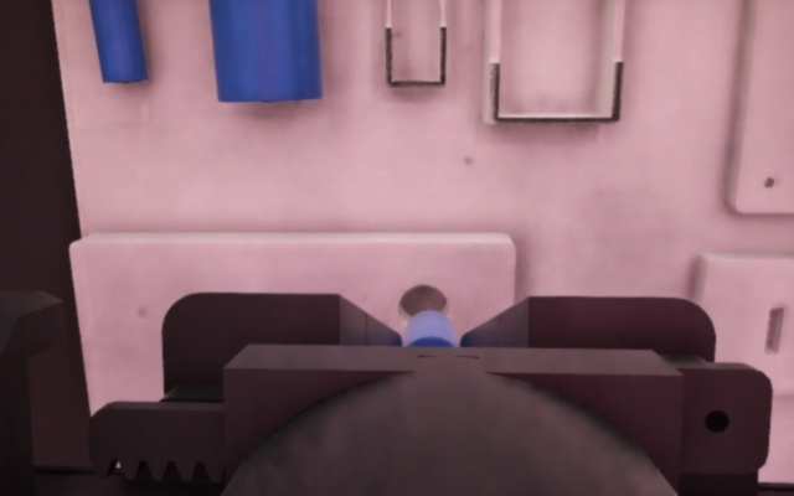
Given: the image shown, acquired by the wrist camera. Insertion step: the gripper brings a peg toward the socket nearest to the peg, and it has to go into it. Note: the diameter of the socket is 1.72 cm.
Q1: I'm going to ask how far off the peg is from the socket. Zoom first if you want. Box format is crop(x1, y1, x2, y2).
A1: crop(350, 250, 500, 400)
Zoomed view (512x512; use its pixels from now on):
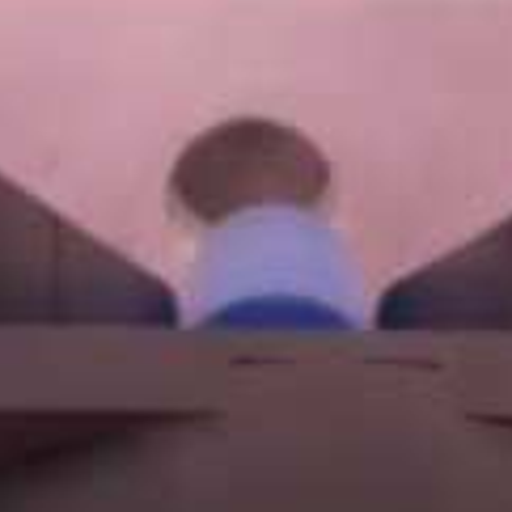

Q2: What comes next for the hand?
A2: Swing the peg's rear end 12° to the far side, pivoting on its leading end. Move the peg 1.7 mm left and 1.6 mm to the near side. Then guide it straight in.

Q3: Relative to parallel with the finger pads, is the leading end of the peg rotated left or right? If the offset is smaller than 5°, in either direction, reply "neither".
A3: neither
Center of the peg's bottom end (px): (273, 290)
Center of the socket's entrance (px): (251, 201)
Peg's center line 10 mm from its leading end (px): (274, 309)
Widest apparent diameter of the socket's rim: 173 px
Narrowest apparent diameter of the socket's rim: 163 px
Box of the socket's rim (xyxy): [165, 119, 337, 283]
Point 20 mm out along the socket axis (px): (254, 275)
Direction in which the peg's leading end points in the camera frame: [0.04, -0.03, 1.00]
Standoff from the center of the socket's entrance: 19.9 mm
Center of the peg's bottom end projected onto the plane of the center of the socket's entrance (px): (269, 215)
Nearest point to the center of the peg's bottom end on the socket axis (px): (254, 275)
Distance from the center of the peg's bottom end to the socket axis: 2.3 mm
